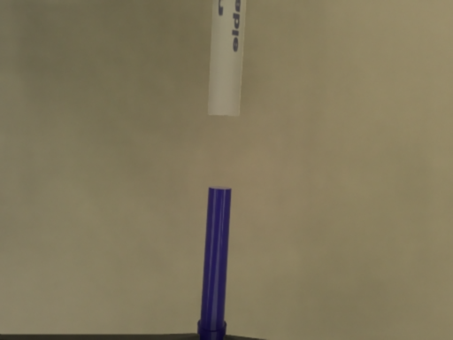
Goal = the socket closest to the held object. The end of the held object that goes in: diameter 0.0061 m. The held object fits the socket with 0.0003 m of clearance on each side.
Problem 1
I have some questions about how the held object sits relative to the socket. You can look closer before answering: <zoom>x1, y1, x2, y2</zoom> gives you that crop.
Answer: <zoom>120, 80, 350, 310</zoom>
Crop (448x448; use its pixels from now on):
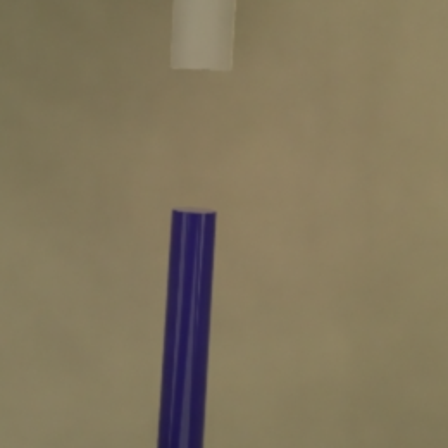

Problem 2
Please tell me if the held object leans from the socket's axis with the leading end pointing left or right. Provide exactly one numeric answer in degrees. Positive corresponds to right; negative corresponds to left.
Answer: 0

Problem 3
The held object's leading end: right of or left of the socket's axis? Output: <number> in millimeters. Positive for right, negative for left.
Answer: 0.1

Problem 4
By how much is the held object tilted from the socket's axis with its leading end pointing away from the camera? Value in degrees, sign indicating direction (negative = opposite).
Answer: 5

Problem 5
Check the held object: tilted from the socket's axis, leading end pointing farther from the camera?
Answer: Yes

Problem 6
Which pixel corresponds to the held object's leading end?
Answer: (194, 209)

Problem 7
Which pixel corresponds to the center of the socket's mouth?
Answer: (200, 69)

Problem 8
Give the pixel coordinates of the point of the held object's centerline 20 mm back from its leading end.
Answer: (185, 357)

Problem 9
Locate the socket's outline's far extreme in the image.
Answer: (200, 69)

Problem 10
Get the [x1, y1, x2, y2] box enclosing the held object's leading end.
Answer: [171, 207, 216, 213]

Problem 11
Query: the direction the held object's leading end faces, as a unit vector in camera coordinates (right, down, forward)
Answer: [0.06, -1.00, -0.06]

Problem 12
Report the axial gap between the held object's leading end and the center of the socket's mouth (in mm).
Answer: 18.5

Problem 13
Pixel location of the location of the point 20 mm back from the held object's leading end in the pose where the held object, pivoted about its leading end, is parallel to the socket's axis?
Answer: (186, 351)

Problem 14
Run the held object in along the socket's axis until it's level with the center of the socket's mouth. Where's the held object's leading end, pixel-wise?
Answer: (201, 69)
